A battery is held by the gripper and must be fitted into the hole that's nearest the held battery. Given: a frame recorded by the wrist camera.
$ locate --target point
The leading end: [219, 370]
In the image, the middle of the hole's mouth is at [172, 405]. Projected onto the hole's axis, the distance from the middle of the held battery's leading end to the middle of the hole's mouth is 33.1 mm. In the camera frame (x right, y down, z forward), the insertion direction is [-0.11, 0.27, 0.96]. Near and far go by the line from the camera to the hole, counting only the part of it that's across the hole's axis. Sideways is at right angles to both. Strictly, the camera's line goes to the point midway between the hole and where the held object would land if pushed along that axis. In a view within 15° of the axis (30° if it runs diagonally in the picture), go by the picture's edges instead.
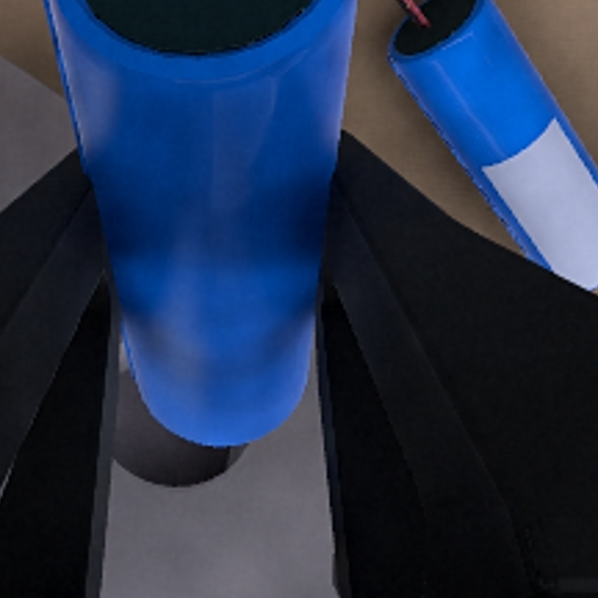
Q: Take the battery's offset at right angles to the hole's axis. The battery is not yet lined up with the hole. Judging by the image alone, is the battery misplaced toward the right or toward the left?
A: Toward the right

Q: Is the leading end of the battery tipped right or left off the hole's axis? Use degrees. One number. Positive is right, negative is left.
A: 13.3

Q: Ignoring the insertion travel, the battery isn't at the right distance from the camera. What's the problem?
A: It's too close to the camera.
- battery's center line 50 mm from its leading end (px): [207, 148]
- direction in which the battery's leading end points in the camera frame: [0.11, 0.36, 0.93]
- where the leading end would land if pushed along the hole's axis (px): [178, 434]
